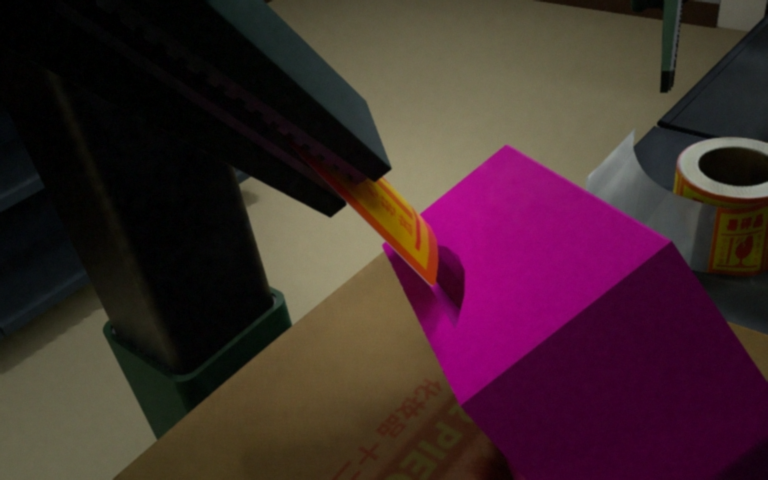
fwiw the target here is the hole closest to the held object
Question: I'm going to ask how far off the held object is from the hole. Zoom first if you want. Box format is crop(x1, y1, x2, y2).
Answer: crop(240, 90, 520, 370)
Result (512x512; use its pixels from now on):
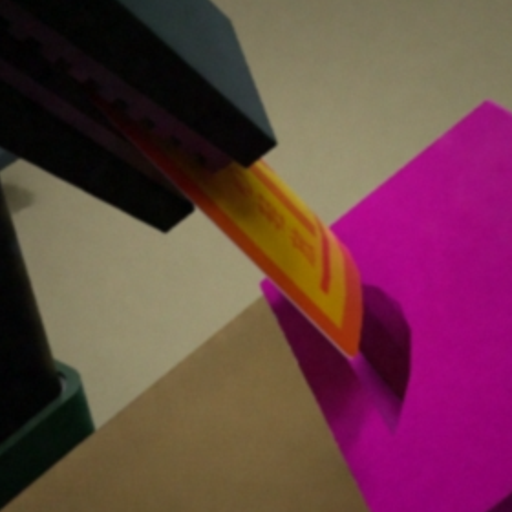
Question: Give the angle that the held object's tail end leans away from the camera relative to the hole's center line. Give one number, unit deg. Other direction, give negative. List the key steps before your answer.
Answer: Leading end at [327, 268]
10 mm back along its center line: [278, 217]
If it were straight, that would be at [281, 213]
The difference has a component of 1.0 px closer to the camera
At about 2.35 px/mm, that's 1.0 / 2.35 = 0.4 mm
Its tail end leans asin(0.4 / 10) = 2° that way, so its leading end points farther from the camera
Answer: -2
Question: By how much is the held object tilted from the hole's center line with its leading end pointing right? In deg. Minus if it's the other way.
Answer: 4
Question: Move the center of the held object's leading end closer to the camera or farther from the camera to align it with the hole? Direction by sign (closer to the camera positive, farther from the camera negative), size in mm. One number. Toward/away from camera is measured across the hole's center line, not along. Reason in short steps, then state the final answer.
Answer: Leading end at [327, 268], hole at [370, 326]
Gap along the axis ≈ 6.1 mm
Pushed straight in, it lands at [354, 301]
Its miss has a component of 29.3 px farther from the camera
Scale that way ≈ 3.01 px/mm
Offset = 29.3 / 3.01 = 9.7 mm
Answer: 9.7
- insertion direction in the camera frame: [0.61, 0.72, 0.33]
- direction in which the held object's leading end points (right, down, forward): [0.66, 0.66, 0.36]
